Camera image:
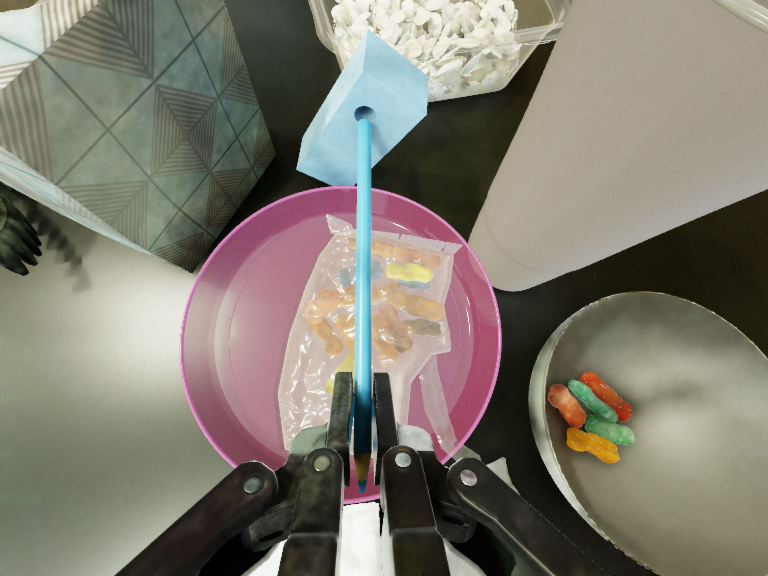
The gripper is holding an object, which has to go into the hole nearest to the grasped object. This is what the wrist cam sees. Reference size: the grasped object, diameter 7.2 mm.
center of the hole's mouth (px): (365, 115)
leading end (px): (364, 122)
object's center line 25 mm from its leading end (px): (364, 160)
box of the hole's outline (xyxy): [354, 106, 376, 124]
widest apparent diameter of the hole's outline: 23 px
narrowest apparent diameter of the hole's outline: 18 px
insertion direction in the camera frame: [0.07, -0.95, 0.32]
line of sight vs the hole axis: 44°
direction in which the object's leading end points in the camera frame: [-0.01, -0.95, 0.31]
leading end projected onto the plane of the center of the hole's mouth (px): (365, 118)
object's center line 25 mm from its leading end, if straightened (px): (360, 160)
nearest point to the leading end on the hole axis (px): (364, 119)

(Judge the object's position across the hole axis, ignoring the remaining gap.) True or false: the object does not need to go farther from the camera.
True

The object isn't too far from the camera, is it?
Yes, it is.
